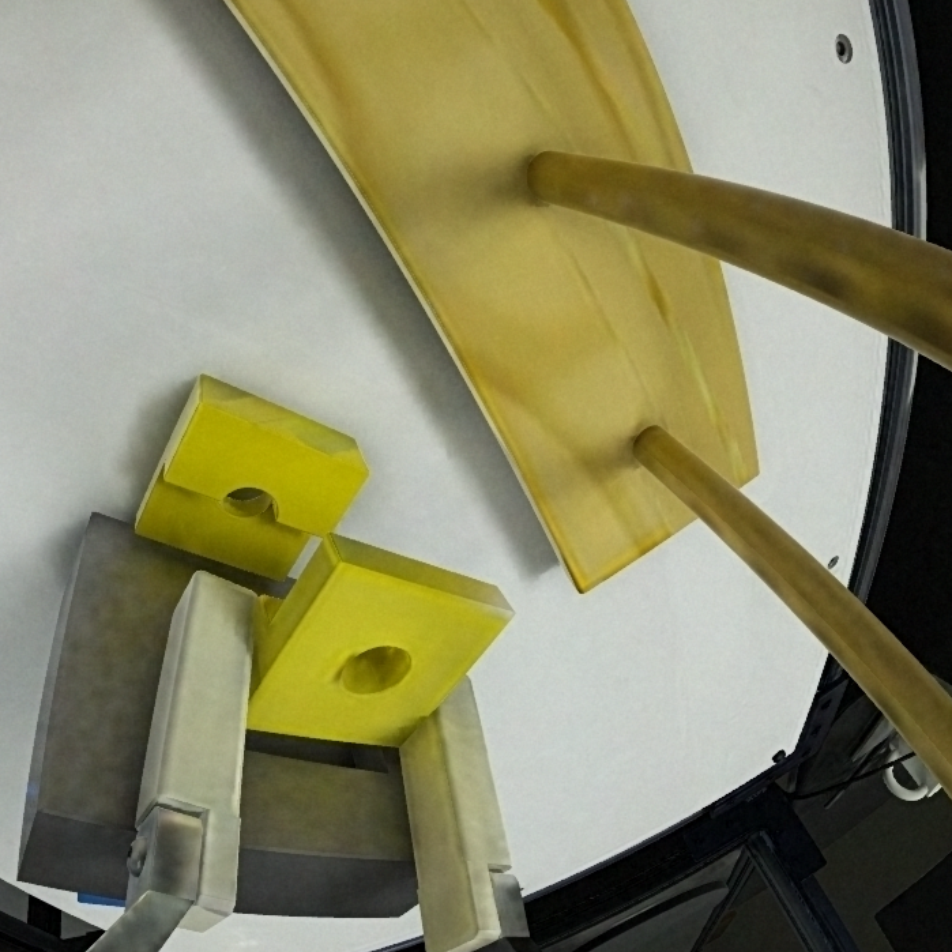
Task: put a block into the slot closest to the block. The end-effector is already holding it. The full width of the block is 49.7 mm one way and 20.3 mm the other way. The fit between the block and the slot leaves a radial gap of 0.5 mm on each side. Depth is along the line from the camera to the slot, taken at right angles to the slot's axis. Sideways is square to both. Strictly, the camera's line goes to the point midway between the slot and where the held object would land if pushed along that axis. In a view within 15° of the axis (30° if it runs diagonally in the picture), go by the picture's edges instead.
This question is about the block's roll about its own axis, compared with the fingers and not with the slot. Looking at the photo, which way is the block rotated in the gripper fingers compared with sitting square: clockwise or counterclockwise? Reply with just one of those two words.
counterclockwise

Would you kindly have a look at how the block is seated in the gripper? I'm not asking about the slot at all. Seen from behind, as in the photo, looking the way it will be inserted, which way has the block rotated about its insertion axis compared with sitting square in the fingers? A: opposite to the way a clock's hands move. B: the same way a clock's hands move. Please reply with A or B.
A

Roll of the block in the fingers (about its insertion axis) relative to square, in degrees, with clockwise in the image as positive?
-11°

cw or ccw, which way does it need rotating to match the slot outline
cw

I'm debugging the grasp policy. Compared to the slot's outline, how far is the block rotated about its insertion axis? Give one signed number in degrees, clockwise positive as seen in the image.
-5°

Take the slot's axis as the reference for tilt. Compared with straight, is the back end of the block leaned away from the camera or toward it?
Away from the camera

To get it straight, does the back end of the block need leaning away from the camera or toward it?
Toward the camera

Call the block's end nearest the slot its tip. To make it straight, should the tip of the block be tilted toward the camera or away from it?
The tip should be tilted 2° away from the camera.

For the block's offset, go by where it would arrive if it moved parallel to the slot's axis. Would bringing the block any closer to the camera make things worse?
No

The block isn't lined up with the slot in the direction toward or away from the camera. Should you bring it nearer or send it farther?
Nearer

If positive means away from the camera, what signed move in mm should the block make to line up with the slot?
-4.3 mm
